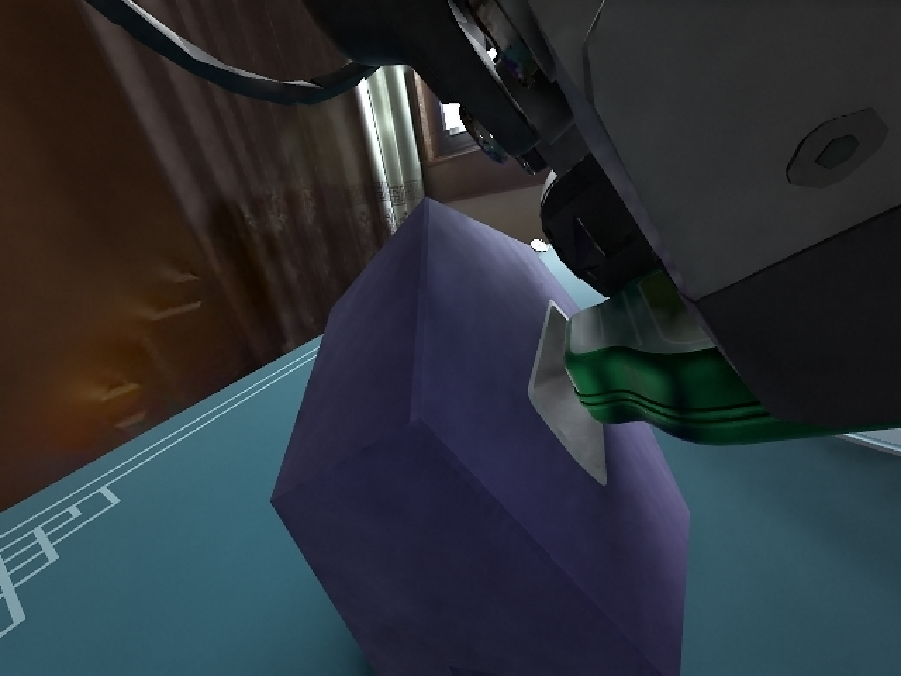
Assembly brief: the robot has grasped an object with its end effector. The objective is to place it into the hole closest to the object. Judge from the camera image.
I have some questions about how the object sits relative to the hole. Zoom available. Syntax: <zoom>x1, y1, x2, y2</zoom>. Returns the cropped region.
<zoom>450, 250, 750, 550</zoom>
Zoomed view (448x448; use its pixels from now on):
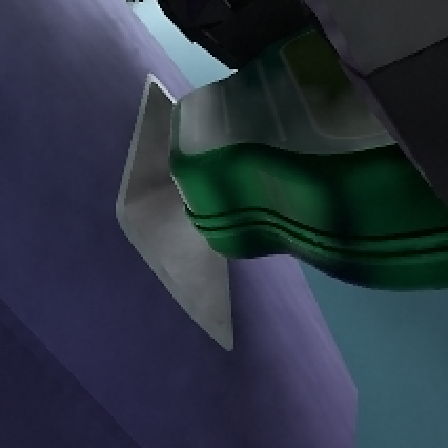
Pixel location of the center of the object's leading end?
(183, 176)
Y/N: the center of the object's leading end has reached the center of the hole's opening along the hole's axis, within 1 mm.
Yes
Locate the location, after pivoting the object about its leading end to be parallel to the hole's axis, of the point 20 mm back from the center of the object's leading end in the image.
(317, 110)
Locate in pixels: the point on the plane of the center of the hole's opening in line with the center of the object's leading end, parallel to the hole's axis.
(179, 178)
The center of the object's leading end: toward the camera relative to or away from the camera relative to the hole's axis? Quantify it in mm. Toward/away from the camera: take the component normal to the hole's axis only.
Toward, 0.9 mm
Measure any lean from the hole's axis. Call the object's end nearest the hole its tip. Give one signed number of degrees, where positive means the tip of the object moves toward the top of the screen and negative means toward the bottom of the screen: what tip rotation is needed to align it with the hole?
-11
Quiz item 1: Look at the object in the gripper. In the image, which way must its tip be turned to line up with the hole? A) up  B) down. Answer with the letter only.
B
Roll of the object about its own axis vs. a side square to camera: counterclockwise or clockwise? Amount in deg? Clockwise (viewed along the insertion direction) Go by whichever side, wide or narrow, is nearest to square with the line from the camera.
Counterclockwise, 32°
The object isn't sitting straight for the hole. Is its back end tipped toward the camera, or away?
Away
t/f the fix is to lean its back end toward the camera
true
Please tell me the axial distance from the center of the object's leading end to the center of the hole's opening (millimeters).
0.7 mm
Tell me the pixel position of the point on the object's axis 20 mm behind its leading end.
(331, 136)
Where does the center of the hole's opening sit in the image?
(181, 178)
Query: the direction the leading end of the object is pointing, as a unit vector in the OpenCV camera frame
[-0.79, 0.32, 0.52]
